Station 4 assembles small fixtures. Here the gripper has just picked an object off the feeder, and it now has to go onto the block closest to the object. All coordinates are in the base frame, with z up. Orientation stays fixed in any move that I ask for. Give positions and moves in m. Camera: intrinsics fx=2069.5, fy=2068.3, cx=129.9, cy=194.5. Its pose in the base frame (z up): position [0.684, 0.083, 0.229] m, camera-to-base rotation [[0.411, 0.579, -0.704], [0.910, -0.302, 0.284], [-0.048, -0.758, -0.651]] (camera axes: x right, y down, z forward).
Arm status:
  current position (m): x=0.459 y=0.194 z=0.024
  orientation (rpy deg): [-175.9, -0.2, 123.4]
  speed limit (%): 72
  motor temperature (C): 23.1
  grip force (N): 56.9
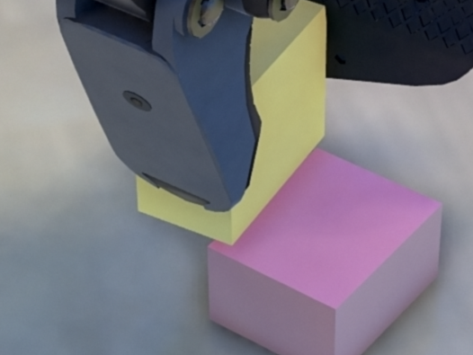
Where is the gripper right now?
x=0.459 y=0.194 z=0.024
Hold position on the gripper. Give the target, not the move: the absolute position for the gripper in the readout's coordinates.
x=0.459 y=0.194 z=0.024
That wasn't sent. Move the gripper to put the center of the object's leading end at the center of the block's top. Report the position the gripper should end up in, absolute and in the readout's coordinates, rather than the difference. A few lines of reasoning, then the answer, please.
Now at x=0.459 y=0.194 z=0.024
Move by x=0.016 y=0.008 z=-0.002
x: 0.459 + 0.016 = 0.475
y: 0.194 + 0.008 = 0.202
z: 0.024 - 0.002 = 0.022
=> x=0.475 y=0.202 z=0.022
